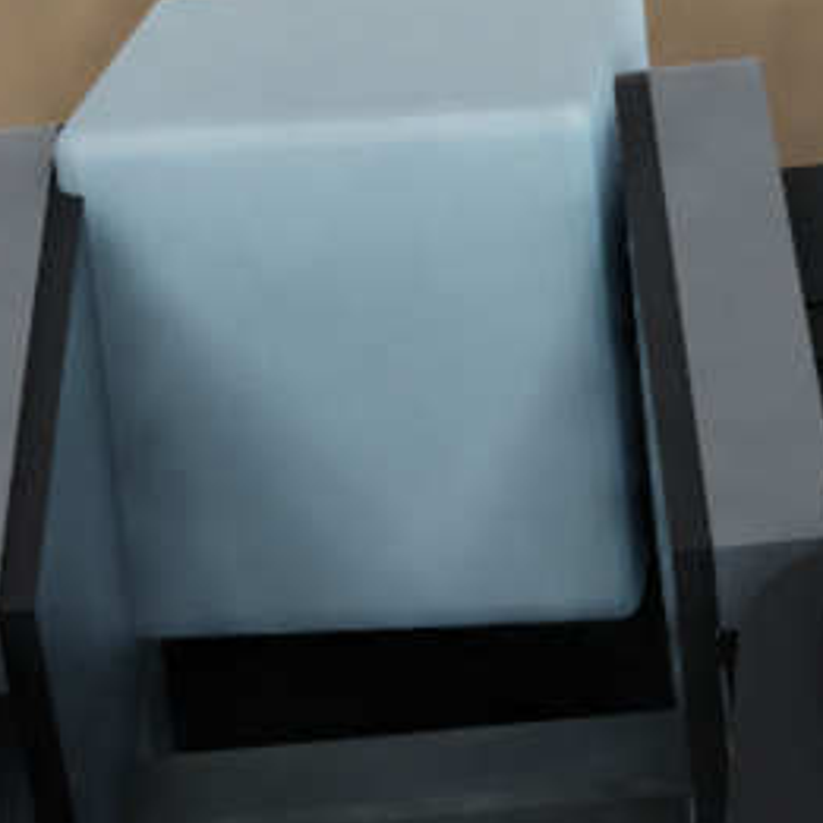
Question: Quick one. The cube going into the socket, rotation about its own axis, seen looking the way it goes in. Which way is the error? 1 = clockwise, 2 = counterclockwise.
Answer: 1
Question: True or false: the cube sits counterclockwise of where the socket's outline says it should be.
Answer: False.
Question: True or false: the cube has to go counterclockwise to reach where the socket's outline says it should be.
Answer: True.
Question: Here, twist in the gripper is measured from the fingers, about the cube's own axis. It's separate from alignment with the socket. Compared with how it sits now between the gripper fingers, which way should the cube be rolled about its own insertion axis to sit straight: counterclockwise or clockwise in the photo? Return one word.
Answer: counterclockwise
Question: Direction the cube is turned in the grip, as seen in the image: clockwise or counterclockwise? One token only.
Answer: clockwise
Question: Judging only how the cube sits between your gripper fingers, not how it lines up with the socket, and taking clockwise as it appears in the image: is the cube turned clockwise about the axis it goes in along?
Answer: Yes
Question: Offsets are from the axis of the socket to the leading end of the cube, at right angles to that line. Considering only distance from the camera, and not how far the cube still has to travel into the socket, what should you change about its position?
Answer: Move it closer to the camera
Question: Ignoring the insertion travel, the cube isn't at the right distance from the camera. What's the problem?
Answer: It's too far from the camera.
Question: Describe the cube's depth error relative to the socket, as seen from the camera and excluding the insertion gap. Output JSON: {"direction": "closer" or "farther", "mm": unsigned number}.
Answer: {"direction": "farther", "mm": 3}
